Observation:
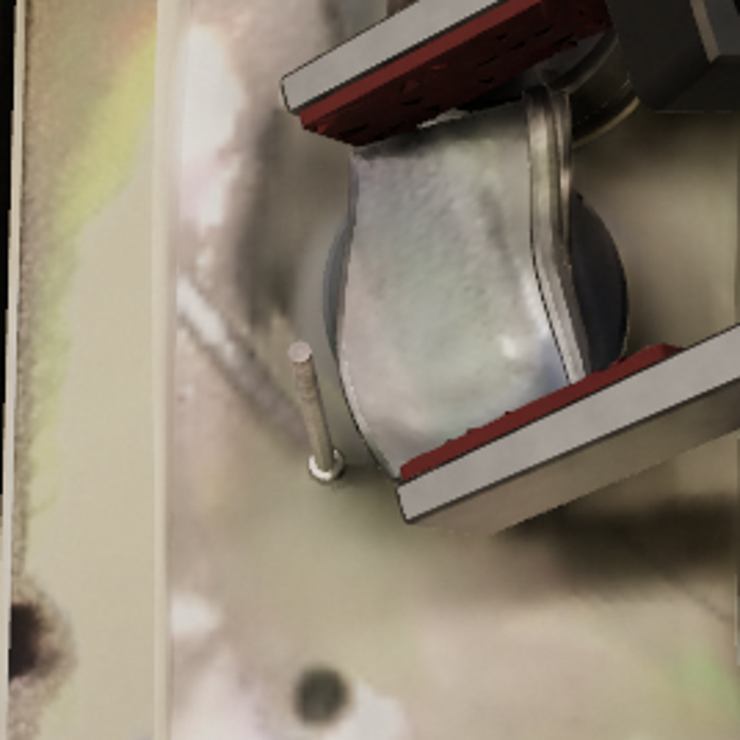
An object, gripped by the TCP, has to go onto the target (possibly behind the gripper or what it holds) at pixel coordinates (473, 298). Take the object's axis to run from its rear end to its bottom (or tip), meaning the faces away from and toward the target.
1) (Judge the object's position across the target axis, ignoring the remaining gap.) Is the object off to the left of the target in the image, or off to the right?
It's off to the left.
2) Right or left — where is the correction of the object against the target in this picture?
Right
